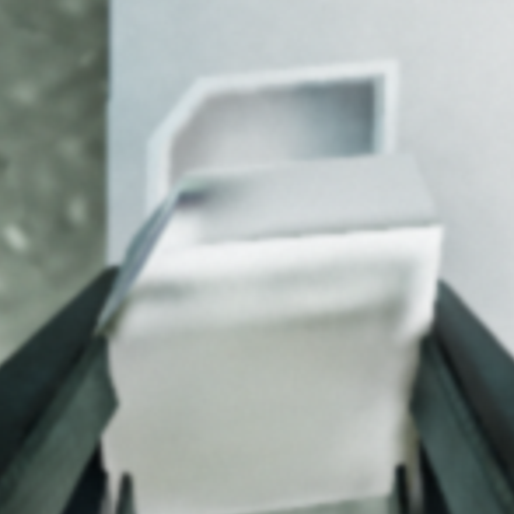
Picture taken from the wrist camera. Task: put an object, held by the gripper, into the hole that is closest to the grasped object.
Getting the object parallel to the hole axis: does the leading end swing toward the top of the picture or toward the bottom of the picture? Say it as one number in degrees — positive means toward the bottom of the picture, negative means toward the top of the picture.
12

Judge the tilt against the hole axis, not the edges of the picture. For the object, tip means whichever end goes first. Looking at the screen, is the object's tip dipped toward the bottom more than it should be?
No

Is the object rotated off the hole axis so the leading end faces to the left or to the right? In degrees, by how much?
Right, 1°

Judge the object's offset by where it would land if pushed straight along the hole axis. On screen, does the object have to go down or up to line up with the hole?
Up

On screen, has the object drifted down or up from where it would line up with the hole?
Down

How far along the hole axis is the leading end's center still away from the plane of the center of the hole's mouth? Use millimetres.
Hard to tell when looking along the axis: probably 26 to 40 mm. A side view would settle it.
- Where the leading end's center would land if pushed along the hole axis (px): [267, 240]
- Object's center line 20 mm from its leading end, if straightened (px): [262, 365]
